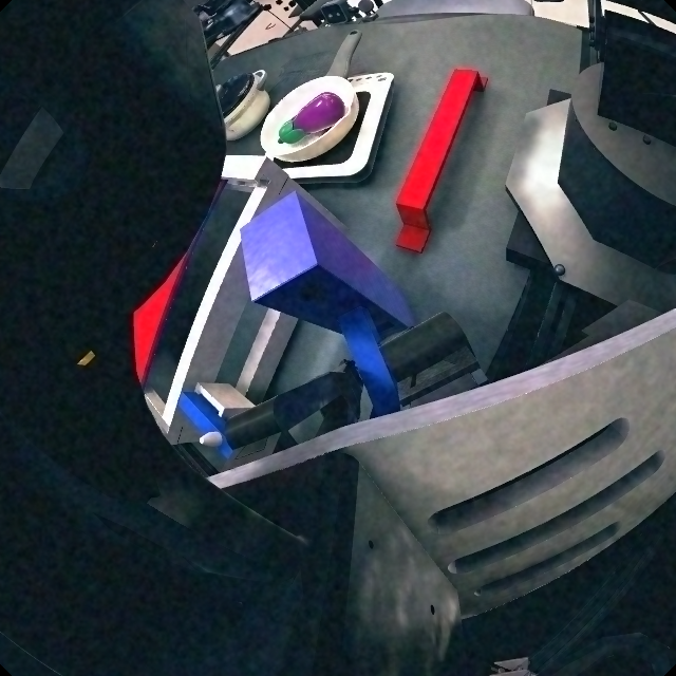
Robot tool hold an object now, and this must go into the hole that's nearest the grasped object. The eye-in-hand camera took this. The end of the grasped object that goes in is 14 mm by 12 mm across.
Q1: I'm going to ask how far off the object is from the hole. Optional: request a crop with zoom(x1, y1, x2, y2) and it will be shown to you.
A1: zoom(300, 270, 450, 420)
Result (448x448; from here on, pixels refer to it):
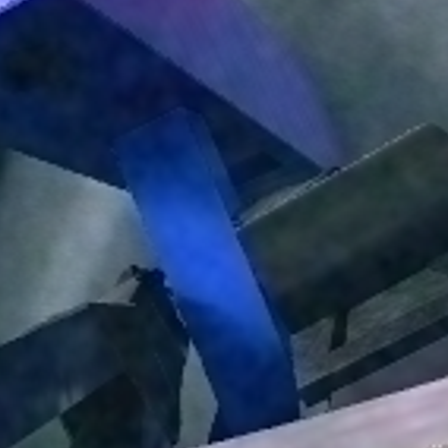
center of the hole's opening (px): (159, 131)
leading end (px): (156, 126)
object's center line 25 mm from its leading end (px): (213, 261)
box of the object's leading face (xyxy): [108, 105, 201, 146]
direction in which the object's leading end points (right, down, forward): [-0.38, -0.91, 0.16]
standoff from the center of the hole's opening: 3.0 mm
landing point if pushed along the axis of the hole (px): (151, 111)
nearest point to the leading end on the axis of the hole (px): (163, 146)

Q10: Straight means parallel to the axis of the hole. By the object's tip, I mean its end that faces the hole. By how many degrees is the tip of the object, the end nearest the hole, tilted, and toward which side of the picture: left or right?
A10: 5° to the left

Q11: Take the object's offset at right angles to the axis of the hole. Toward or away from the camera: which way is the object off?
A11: Toward the camera

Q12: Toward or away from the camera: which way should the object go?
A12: Away from the camera

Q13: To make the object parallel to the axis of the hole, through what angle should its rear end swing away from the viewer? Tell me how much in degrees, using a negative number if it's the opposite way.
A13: -9

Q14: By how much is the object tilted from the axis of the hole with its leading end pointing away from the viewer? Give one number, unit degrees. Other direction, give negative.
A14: -9
